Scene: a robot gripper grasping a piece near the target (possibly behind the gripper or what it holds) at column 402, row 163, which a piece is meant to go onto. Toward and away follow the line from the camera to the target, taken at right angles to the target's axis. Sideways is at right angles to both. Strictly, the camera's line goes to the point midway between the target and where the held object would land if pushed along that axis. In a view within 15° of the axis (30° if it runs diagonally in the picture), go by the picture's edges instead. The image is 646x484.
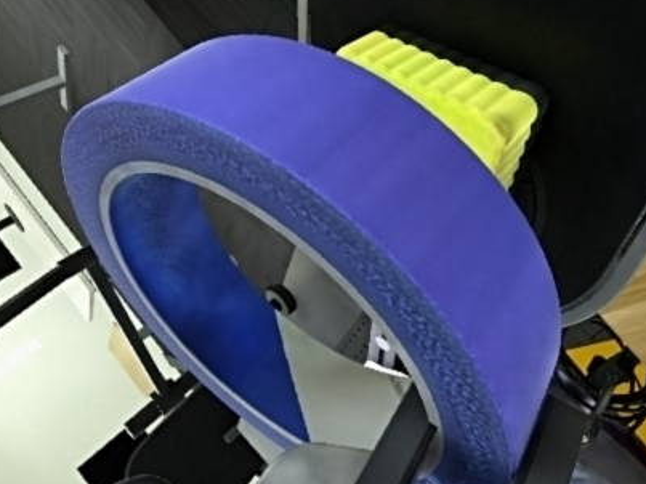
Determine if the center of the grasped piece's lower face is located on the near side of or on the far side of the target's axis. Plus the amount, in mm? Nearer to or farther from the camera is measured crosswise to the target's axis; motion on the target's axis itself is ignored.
0 mm
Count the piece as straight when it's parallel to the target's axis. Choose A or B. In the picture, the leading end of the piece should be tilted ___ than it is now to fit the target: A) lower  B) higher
A
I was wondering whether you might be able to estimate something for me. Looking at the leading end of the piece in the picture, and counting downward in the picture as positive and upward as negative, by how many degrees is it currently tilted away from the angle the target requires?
-8°
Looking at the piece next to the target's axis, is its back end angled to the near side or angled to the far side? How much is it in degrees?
Near side, 2°
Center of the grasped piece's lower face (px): [322, 256]
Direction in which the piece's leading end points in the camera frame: [0.54, -0.56, 0.63]
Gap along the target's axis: 36 mm
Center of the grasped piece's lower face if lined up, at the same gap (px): [306, 237]
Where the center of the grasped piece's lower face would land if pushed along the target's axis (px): [416, 178]
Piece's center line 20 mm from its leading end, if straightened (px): [254, 312]
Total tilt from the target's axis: 8°
